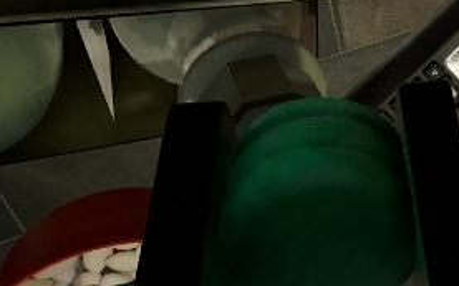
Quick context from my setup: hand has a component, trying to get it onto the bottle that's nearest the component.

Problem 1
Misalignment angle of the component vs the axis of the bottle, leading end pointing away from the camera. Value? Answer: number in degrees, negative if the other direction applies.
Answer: 6
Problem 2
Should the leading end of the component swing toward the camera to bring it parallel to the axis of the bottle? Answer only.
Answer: Yes
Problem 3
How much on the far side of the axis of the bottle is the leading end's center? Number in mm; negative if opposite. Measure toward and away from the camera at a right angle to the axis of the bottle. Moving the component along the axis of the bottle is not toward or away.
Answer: -1.3
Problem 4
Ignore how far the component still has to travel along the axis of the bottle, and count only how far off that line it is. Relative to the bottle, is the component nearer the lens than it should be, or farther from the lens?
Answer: Nearer
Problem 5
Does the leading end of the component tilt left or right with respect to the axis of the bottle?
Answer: Right
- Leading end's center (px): (320, 171)
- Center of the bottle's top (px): (276, 149)
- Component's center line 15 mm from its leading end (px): (322, 244)
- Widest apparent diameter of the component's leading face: 180 px
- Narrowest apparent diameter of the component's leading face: 143 px
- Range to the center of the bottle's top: 10.3 cm
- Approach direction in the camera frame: [-0.37, -0.49, 0.79]
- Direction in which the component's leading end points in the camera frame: [-0.10, -0.50, 0.86]
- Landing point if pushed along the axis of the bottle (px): (300, 130)
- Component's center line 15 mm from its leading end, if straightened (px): (355, 240)
